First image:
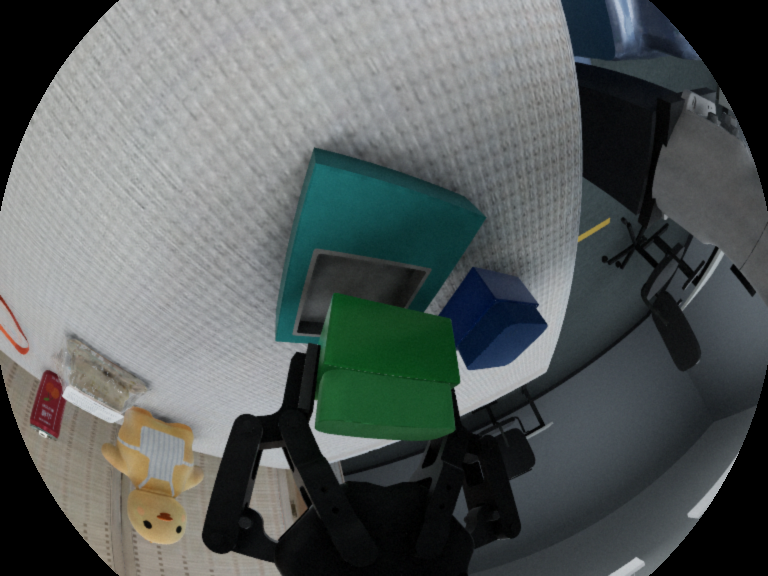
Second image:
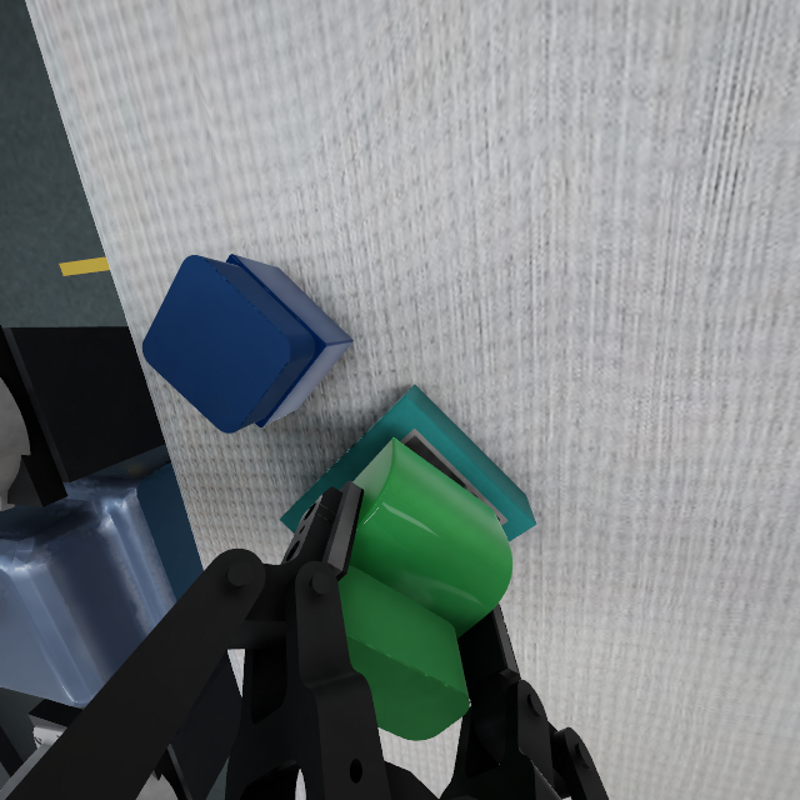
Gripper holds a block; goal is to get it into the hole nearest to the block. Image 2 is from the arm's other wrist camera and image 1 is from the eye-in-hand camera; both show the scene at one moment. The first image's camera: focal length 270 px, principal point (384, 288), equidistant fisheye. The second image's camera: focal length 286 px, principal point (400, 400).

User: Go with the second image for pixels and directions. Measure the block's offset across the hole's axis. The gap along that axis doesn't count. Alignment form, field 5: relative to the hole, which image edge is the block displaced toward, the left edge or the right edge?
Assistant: Left edge

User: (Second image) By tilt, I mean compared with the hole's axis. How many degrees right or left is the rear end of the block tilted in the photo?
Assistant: 14.5° right.

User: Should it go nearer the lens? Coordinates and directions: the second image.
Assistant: No

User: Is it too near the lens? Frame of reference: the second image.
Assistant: Yes

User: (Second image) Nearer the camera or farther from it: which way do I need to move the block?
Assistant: Farther from it.

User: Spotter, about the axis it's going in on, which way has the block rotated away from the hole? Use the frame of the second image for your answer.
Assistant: Counterclockwise
